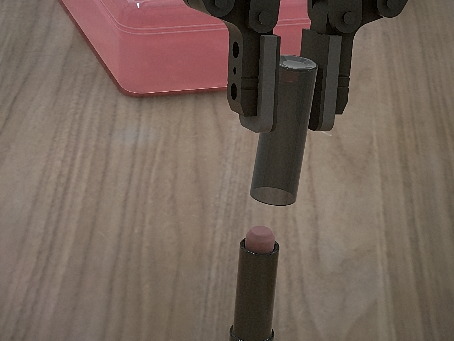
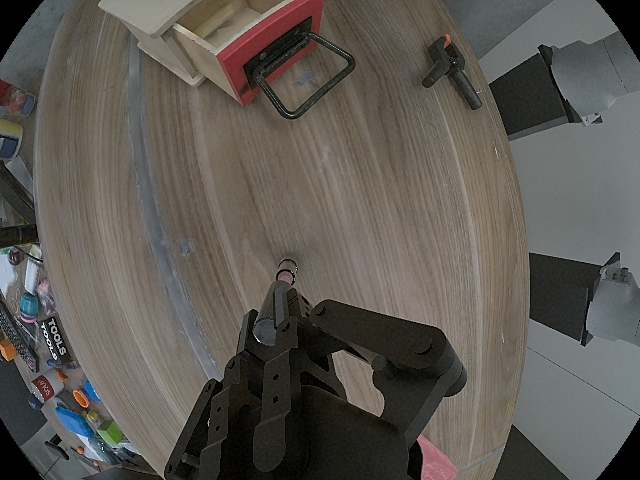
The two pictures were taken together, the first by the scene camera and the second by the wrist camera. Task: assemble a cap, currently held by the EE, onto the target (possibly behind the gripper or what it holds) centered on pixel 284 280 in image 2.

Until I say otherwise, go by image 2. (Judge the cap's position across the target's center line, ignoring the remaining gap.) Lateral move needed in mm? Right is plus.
0.7 mm

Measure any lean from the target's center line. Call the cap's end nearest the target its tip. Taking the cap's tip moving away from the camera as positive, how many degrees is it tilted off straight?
-6°

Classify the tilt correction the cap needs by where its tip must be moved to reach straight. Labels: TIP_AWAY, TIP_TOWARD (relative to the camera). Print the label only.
TIP_AWAY

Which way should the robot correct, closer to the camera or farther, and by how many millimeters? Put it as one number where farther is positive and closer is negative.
-5.7 mm
